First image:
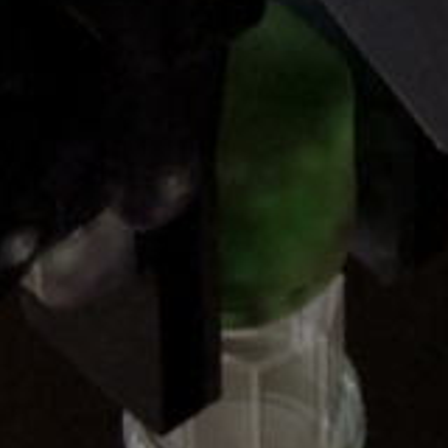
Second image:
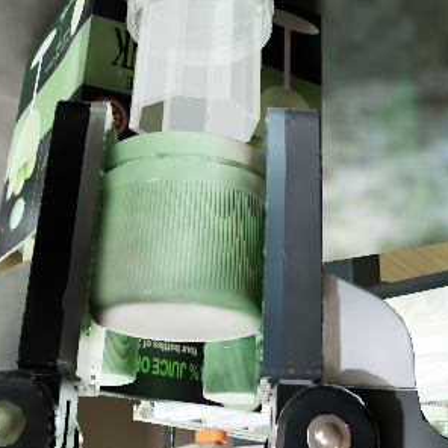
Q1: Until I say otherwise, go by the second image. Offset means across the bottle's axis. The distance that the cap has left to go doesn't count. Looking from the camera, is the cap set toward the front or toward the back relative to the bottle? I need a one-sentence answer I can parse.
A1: It is set toward the front.
